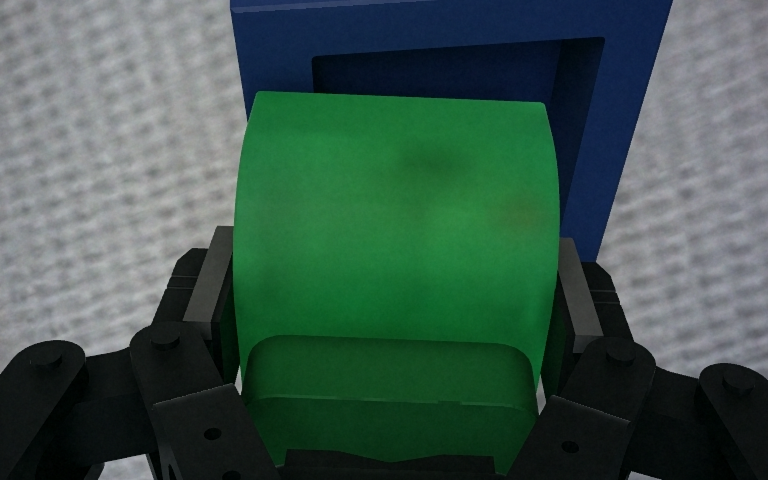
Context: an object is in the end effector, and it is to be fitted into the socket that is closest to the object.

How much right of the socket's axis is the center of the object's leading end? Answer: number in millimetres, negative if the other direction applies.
-15.9
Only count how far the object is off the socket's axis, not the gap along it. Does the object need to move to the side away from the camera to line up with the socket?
No
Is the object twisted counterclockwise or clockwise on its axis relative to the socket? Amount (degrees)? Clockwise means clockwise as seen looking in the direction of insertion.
Clockwise, 2°
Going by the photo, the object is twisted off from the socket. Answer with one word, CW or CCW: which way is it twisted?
CW
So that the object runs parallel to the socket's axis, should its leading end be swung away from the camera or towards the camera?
Towards
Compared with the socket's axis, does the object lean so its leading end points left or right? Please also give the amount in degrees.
Right, 6°
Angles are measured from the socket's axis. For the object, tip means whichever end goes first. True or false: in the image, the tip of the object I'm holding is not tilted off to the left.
True
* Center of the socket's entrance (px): x=451, y=153
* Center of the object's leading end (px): x=394, y=213
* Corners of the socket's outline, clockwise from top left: x=311, y=56, x=606, y=36, x=560, y=229, x=325, y=248
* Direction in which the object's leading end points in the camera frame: [0.02, -0.61, 0.79]
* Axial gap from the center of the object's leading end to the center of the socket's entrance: 13.6 mm
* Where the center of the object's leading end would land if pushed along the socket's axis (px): x=388, y=172
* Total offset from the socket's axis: 16.1 mm
